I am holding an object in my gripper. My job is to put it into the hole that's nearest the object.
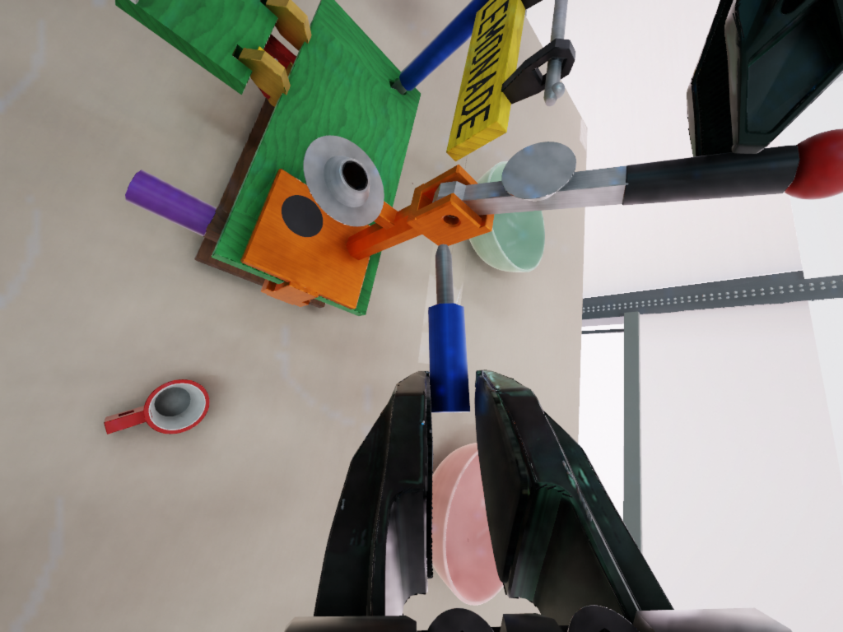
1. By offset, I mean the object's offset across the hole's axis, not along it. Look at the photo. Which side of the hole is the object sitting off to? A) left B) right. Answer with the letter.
A
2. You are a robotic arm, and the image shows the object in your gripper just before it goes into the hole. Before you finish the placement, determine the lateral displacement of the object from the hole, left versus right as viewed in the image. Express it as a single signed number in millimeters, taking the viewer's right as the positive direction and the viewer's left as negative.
-1.1 mm
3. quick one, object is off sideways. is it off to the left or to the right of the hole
to the left
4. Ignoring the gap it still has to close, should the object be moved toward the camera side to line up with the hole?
No
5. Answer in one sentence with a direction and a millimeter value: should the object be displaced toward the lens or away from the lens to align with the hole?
It should be displaced 8.2 mm away from the lens.
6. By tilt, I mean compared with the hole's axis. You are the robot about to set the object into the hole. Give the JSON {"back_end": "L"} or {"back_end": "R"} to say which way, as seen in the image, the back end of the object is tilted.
{"back_end": "R"}
